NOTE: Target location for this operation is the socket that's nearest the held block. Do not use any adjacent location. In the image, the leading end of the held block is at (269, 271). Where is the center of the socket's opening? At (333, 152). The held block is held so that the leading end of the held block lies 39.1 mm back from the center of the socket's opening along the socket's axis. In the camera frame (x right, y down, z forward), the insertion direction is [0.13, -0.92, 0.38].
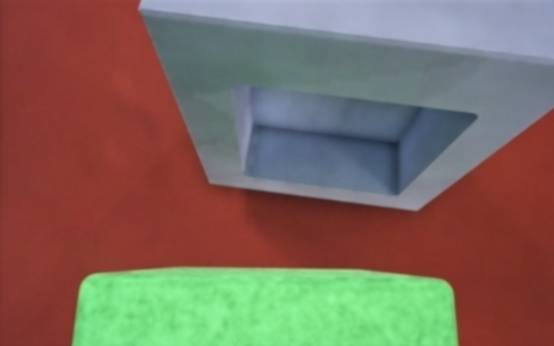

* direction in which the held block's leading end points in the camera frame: [0.01, -0.97, 0.23]

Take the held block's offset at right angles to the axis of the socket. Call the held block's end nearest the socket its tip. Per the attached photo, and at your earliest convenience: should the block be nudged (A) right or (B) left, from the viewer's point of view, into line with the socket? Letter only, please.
A

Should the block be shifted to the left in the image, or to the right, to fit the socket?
It should be shifted to the right.
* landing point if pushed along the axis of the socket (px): (289, 121)
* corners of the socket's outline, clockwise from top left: (228, 82), (482, 114), (397, 196), (243, 176)

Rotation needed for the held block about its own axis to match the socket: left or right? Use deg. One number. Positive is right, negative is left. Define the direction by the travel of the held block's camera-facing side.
0

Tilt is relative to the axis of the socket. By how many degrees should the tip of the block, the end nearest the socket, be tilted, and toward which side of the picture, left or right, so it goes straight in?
6° to the right

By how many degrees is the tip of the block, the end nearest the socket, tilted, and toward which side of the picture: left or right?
6° to the left
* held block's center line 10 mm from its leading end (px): (268, 318)
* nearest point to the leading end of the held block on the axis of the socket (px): (322, 286)

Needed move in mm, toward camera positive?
-16.1 mm

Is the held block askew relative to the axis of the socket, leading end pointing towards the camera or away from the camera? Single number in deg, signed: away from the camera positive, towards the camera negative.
-9
